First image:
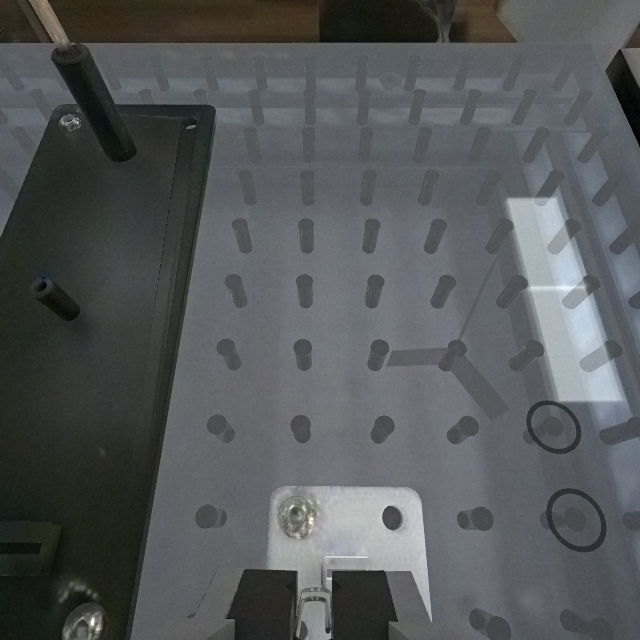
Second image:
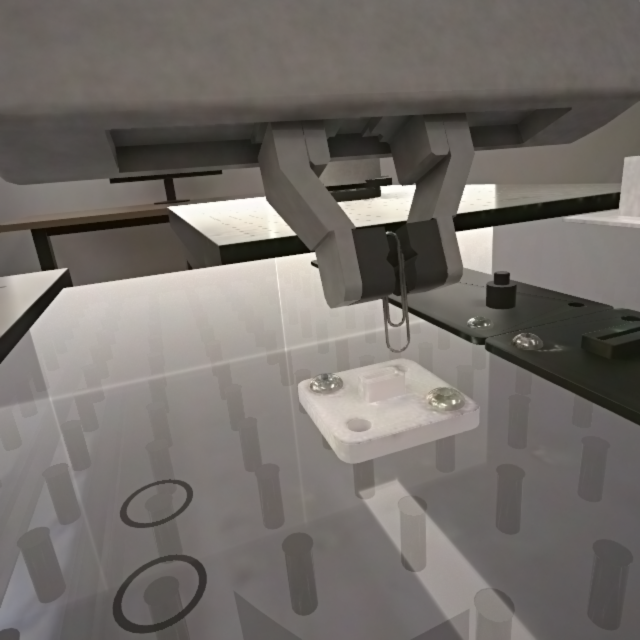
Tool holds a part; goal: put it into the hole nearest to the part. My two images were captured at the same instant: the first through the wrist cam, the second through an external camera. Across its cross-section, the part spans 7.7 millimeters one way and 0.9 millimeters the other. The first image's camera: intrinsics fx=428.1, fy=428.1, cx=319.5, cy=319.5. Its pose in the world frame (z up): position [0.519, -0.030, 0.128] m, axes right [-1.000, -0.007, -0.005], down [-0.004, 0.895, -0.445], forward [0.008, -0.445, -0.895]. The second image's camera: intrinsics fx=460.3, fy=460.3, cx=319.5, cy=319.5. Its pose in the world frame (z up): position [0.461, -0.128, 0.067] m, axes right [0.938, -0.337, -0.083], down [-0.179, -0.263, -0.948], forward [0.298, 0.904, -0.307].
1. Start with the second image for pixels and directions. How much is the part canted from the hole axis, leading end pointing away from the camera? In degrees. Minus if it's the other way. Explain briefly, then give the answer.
If it were straight, the part would be seen about 67° from end-on
It's seen about 73° from end-on
Its rear end leans 73 - 67 = 6° farther from the camera, so its leading end points closer to the camera
So: -6
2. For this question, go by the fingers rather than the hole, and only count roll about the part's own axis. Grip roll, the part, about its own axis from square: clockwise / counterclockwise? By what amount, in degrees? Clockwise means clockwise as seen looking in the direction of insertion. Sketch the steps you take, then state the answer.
Across its leading end, its midline runs from [390, 354] to [408, 350]
Square in the fingers, that would run from [390, 354] to [408, 350]
So it's rolled about 0°
So: 0 degrees
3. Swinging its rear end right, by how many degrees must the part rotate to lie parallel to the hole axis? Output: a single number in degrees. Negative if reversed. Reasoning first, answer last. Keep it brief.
Leading end at [399, 352]
30 mm back along its center line: [390, 248]
If it were straight, that would be at [395, 249]
The difference has a component of 4.7 px left
At about 3.73 px/mm, that's 4.7 / 3.73 = 1.3 mm
Its rear end leans asin(1.3 / 30) = 2° that way, so its leading end points right
So: 2
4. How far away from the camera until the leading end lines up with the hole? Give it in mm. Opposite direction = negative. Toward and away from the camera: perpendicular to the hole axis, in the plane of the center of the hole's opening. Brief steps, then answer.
Leading end at [399, 352], hole at [381, 374]
Gap along the axis ≈ 4.0 mm
Pushed straight in, it lands at [399, 365]
Its miss has a component of 8.1 px farther from the camera
Scale that way ≈ 1.46 px/mm
Offset = 8.1 / 1.46 = 5.5 mm
So: -5.5
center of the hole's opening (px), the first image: [347, 574]
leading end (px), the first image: [316, 589]
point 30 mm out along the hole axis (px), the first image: [356, 590]
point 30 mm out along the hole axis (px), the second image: [376, 269]
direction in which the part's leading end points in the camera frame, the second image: [0.11, 0.97, 0.21]
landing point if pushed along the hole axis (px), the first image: [316, 587]
